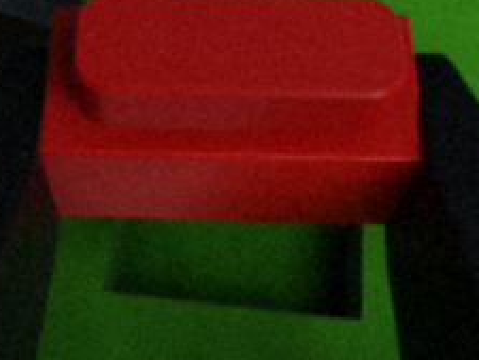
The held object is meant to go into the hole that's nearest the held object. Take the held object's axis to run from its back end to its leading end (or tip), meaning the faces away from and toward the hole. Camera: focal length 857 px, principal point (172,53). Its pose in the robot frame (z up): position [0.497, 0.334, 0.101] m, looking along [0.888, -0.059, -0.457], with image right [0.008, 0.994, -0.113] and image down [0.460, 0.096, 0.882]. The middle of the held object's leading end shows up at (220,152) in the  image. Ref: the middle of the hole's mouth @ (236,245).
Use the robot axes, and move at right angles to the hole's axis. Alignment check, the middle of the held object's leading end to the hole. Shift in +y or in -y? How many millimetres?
+y, 3.6 mm

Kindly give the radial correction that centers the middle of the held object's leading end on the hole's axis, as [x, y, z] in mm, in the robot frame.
[0.0, 3.6, 0.2]

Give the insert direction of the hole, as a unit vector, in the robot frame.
[1.00, 0.00, 0.00]

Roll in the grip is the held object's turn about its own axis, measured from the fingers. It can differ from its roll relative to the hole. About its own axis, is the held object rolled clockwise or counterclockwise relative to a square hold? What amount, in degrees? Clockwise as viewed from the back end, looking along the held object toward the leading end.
counterclockwise, 1°

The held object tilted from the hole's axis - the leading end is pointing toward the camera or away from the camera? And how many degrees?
toward, 3°

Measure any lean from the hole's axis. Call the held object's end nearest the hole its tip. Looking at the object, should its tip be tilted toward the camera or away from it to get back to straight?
away

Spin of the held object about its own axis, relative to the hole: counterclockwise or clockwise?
counterclockwise

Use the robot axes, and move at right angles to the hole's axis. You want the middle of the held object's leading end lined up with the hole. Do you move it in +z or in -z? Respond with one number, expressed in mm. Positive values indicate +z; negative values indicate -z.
0.2

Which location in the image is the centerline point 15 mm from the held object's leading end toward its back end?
(229,81)

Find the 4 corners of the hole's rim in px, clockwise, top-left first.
(120,175), (363,200), (362,320), (103,291)

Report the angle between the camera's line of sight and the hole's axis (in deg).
15°

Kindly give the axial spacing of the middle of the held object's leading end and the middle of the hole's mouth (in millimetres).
33.6 mm

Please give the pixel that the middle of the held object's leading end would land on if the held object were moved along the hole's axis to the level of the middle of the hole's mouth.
(210,240)

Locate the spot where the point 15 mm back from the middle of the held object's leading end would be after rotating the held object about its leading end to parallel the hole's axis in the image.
(227,90)

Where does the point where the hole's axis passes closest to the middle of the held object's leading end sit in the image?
(255,158)

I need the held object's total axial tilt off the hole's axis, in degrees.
3°
